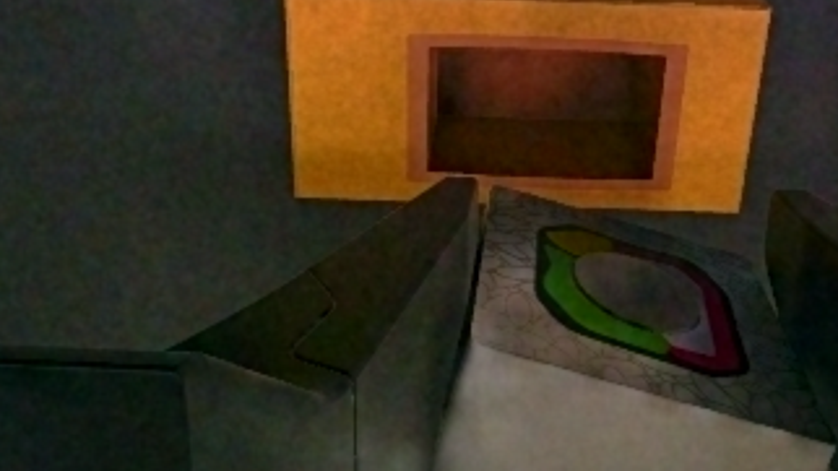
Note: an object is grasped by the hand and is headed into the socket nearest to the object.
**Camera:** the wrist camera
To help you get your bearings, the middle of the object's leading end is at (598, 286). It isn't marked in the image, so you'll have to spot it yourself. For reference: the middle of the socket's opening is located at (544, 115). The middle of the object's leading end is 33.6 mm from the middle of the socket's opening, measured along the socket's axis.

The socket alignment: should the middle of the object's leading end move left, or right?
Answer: left

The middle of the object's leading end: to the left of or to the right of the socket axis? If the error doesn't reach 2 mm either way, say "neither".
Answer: right

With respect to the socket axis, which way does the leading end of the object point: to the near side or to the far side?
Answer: far side

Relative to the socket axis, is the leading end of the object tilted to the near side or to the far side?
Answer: far side

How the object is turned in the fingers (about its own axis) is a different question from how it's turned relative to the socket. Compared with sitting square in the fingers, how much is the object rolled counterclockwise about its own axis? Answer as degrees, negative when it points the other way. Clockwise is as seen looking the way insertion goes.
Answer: -15

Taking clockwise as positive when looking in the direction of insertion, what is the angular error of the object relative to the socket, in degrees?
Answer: 14°

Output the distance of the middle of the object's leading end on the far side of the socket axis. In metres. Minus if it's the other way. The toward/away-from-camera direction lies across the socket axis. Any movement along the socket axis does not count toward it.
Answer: 0.0105

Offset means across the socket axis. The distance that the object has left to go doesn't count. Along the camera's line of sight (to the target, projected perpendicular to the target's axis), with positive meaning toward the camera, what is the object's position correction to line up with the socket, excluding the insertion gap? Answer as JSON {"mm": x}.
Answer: {"mm": 10.5}
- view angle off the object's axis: 30°
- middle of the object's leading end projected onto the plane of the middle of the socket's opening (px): (579, 163)
